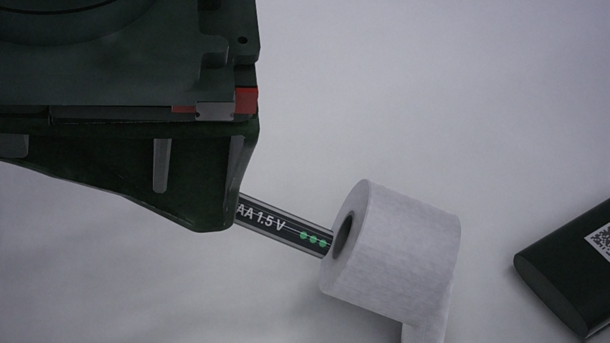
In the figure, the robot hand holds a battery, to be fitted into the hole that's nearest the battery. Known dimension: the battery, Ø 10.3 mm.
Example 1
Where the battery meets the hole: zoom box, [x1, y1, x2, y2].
[200, 153, 390, 343]
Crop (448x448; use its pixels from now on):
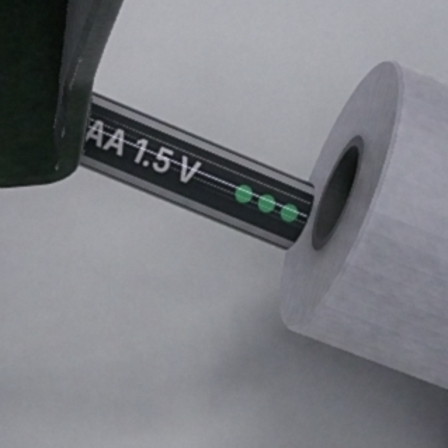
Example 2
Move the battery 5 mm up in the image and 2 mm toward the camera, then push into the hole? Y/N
No. Tilt the battery's back end 3° away from the camera, pivoting on its leading end. Then make that move, and push it straight in.
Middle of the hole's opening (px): (337, 192)
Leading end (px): (301, 218)
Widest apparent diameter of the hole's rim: 102 px
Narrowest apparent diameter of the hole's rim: 24 px
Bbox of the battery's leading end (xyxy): [284, 184, 318, 252]
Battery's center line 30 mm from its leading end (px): (107, 137)
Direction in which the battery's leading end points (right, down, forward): [0.90, 0.39, 0.22]
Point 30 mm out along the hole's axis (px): (139, 115)
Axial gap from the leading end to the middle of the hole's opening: 3 mm
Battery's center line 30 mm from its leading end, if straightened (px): (103, 142)
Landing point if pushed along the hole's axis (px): (320, 225)
